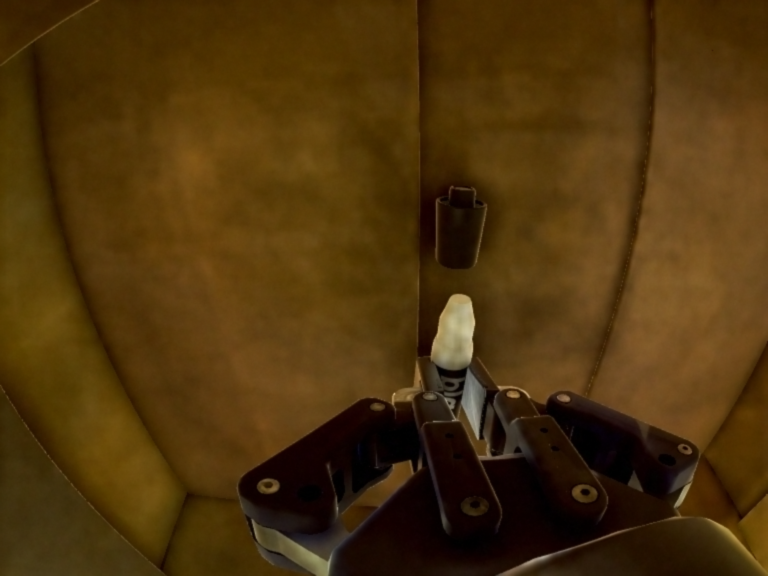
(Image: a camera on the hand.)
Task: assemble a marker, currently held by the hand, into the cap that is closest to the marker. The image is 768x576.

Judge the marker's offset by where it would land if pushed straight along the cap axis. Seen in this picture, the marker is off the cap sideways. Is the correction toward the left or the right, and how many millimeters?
Toward the left, 3.5 mm
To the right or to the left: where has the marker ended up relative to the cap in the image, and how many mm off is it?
To the right, 3.5 mm
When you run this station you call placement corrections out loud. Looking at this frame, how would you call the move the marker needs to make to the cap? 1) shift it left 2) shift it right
1
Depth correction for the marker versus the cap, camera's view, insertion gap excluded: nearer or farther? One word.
farther
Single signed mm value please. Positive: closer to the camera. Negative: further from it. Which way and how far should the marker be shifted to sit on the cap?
-1.8
